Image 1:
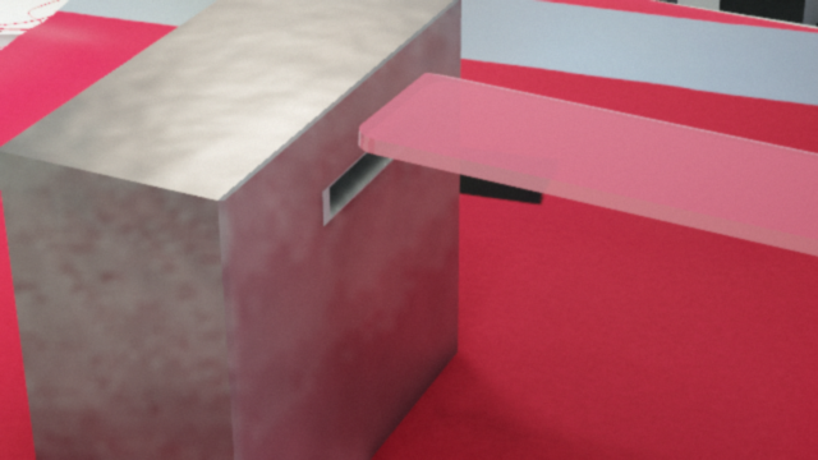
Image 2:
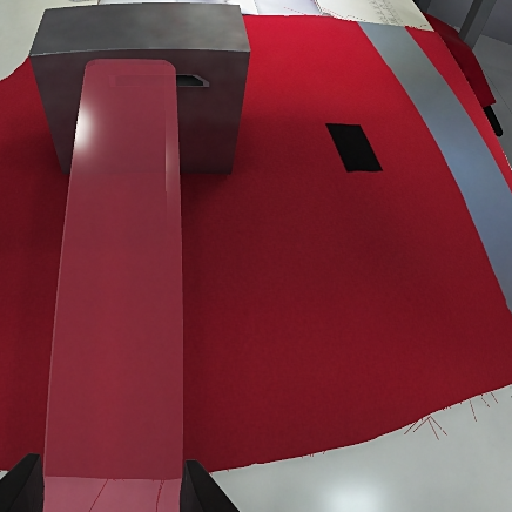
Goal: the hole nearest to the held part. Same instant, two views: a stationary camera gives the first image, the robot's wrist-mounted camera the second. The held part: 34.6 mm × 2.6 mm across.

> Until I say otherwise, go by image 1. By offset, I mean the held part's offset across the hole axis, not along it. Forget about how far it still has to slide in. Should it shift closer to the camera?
No
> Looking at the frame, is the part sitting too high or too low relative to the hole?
Too high
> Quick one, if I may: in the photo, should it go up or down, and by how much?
Down, 9 mm
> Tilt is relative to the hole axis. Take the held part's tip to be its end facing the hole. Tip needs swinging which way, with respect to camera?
Away from the camera.
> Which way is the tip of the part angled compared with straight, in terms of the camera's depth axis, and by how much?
Toward the camera, 2°
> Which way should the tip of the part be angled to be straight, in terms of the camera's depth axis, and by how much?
Away from the camera, 2°
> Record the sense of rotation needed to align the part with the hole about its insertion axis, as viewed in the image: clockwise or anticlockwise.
anticlockwise
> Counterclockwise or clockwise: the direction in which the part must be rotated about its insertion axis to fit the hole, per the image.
counterclockwise
